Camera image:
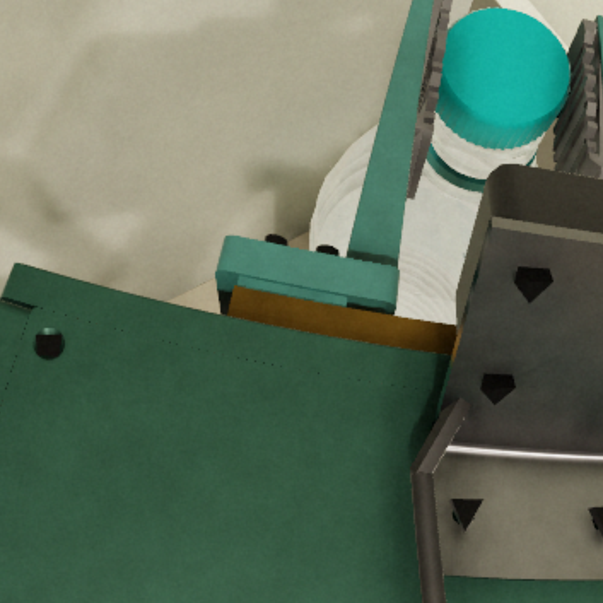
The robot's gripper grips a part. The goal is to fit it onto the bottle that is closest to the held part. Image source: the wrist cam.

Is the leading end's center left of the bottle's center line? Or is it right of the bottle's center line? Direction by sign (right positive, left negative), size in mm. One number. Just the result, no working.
-2
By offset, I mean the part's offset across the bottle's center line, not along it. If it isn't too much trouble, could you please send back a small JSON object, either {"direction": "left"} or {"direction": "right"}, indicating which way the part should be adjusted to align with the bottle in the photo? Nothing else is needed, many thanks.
{"direction": "right"}
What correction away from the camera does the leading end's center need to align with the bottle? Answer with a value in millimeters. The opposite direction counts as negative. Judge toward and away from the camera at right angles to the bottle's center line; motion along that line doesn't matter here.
-3
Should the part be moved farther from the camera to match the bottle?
No
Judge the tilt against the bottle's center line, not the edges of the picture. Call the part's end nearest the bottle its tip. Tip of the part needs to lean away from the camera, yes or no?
No
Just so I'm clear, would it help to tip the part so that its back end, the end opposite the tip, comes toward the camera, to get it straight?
No
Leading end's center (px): (494, 87)
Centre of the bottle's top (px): (492, 106)
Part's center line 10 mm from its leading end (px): (504, 67)
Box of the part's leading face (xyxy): [427, 29, 559, 150]
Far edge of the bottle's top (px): (512, 65)
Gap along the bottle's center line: 4 mm
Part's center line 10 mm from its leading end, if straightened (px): (506, 62)
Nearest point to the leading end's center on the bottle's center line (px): (496, 98)
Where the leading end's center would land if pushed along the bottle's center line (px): (490, 95)
